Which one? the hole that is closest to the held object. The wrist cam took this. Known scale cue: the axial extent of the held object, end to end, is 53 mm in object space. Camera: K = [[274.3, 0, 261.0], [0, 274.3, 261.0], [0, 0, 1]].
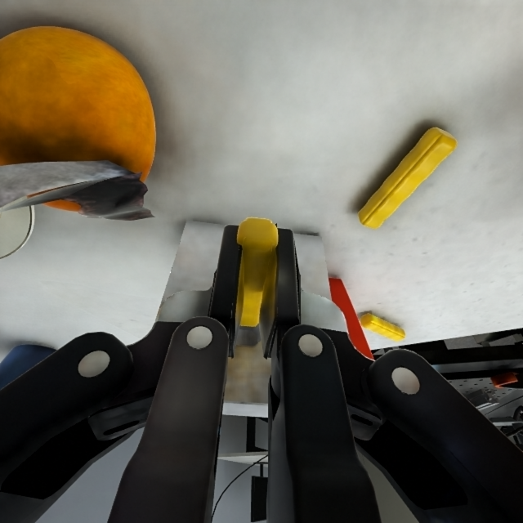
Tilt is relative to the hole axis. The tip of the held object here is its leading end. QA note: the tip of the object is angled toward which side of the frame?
Right

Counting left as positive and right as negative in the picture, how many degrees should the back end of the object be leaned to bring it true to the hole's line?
-2°

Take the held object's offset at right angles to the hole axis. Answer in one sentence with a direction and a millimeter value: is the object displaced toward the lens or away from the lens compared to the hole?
It is displaced 5.6 mm away from the lens.

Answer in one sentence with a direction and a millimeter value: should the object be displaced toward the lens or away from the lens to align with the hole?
It should be displaced 5.6 mm toward the lens.

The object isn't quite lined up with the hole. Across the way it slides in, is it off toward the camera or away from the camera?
away
